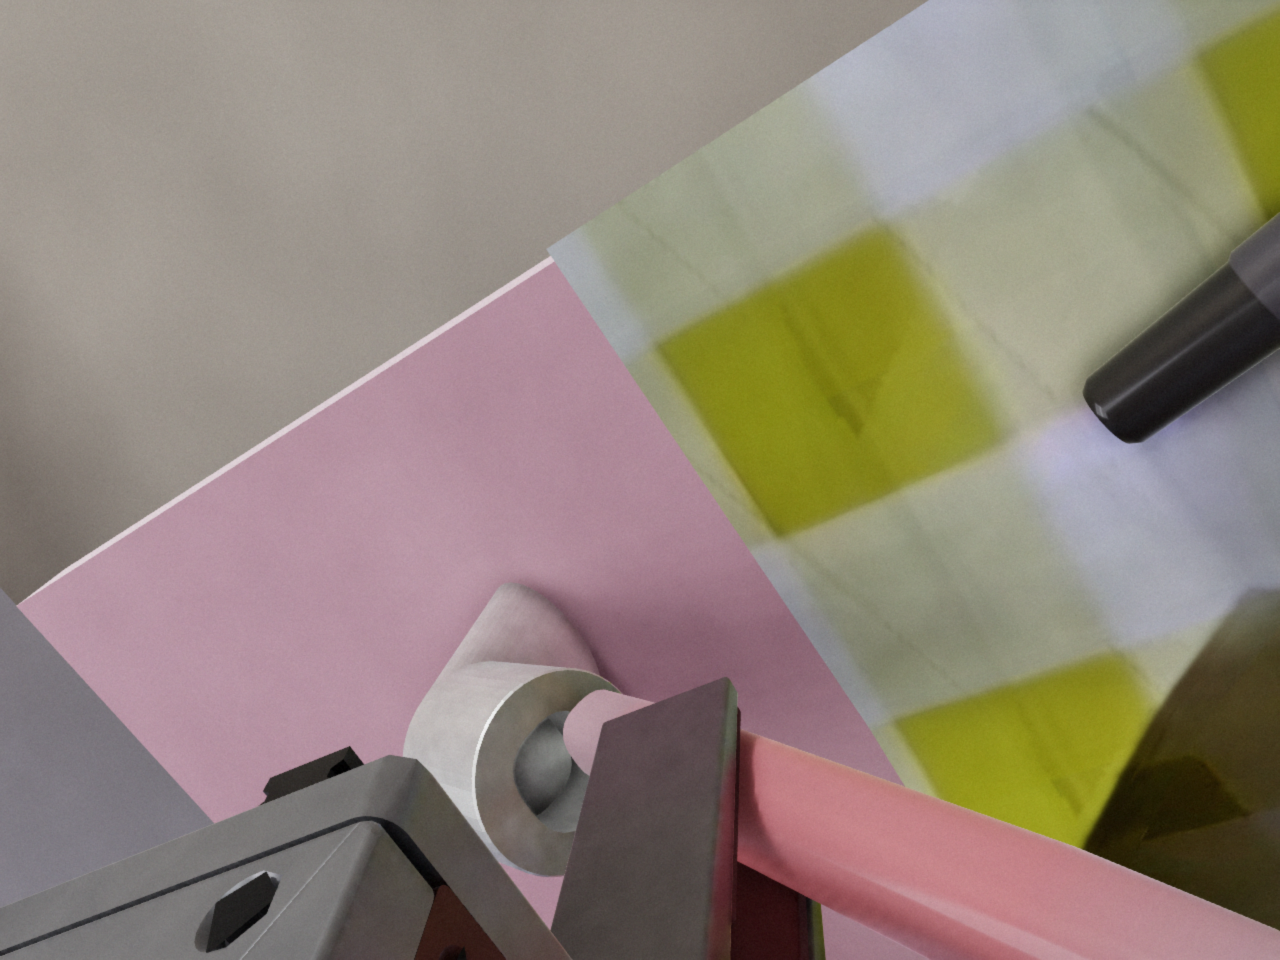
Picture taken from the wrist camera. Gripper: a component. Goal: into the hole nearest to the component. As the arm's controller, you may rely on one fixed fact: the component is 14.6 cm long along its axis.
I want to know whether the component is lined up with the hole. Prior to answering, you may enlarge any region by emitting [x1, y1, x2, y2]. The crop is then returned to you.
[480, 480, 870, 870]
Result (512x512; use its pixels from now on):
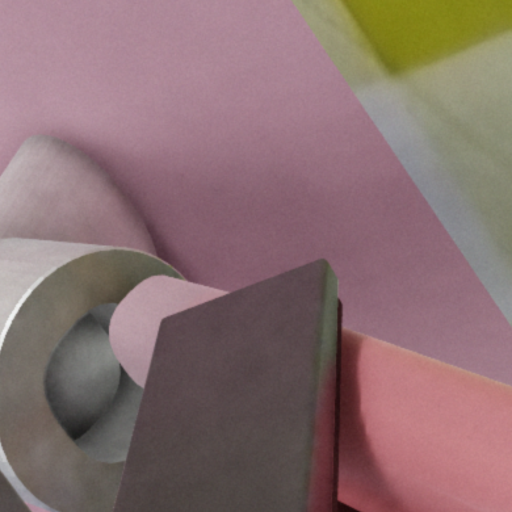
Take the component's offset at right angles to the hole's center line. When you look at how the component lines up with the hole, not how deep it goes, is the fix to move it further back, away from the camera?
Yes
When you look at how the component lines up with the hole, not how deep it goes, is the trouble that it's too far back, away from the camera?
No
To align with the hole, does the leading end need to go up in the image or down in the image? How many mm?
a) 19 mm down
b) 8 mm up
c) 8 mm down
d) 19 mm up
c
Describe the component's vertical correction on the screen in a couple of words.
Move it down
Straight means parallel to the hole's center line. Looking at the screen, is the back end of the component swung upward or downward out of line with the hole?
downward
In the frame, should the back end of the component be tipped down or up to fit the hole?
up
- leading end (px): [153, 331]
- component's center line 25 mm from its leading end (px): [254, 374]
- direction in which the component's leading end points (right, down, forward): [-0.55, -0.03, 0.84]
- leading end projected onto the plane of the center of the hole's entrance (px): [103, 322]
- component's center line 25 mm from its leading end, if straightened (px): [259, 349]
